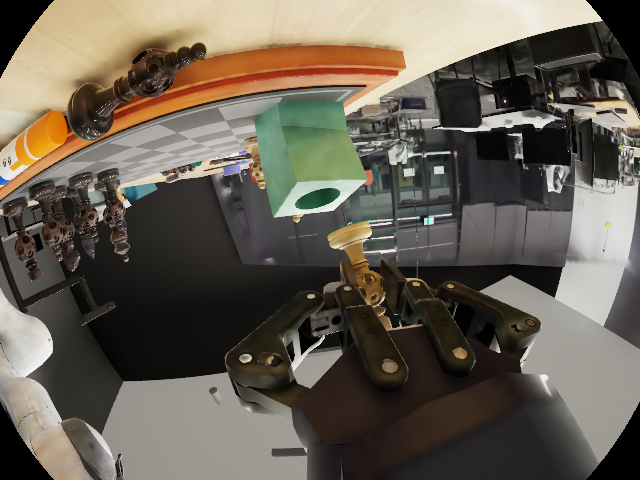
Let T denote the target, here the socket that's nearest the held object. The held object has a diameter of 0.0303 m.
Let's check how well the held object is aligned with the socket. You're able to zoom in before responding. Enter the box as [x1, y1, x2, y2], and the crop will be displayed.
[210, 130, 430, 350]
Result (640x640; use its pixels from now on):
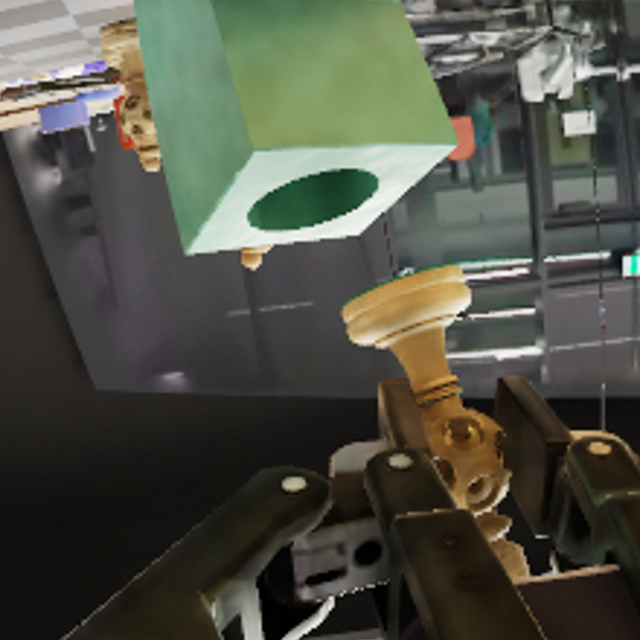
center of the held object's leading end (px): (400, 285)
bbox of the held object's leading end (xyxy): [340, 261, 459, 307]
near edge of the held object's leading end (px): (399, 273)
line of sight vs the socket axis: 69 degrees
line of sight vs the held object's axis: 80 degrees
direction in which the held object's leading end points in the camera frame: [-0.30, -0.94, 0.16]
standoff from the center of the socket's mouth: 26.9 mm
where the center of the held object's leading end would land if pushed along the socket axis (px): (366, 183)
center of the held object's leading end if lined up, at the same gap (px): (345, 303)
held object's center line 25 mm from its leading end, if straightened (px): (433, 386)
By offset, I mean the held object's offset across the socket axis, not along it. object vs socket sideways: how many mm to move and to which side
13.6 mm, left
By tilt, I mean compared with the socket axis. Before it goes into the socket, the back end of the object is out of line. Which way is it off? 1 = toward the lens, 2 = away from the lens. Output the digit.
2
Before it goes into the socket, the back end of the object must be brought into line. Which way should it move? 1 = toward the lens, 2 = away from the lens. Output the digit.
1
